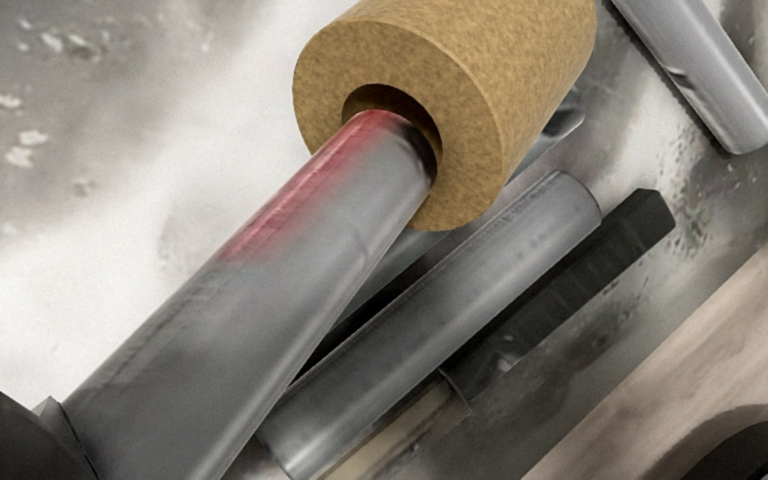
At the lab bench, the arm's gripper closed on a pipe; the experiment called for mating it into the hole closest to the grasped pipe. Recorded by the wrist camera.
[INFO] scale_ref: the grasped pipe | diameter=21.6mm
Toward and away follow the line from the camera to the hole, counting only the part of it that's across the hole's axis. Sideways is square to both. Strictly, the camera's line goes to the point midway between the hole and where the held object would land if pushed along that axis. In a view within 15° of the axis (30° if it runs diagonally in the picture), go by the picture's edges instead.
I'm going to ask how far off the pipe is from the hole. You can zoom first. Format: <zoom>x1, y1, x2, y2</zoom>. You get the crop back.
<zoom>130, 0, 590, 460</zoom>
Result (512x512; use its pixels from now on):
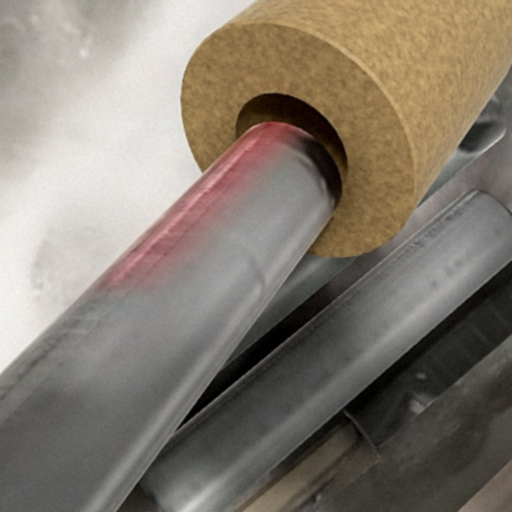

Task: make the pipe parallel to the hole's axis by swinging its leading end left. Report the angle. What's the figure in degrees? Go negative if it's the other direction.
-1

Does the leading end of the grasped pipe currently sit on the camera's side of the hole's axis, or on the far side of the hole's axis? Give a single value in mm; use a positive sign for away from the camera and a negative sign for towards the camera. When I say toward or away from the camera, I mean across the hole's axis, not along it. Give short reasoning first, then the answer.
Leading end at [287, 176], hole at [289, 152]
Gap along the axis ≈ 1.9 mm
Pushed straight in, it lands at [292, 170]
Its miss has a component of 11.9 px away from the camera
Scale that way ≈ 3.91 px/mm
Offset = 11.9 / 3.91 = 3.0 mm
=> 3.0

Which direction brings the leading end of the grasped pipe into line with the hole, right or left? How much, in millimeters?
2.6 mm left

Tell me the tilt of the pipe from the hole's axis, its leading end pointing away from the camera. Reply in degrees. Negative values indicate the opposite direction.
4

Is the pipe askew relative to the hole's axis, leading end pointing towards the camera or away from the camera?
away
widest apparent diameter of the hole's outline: 130 px
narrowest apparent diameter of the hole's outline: 92 px
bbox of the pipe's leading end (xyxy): [235, 122, 341, 225]
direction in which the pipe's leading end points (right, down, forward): [0.45, -0.60, 0.66]
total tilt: 4 deg
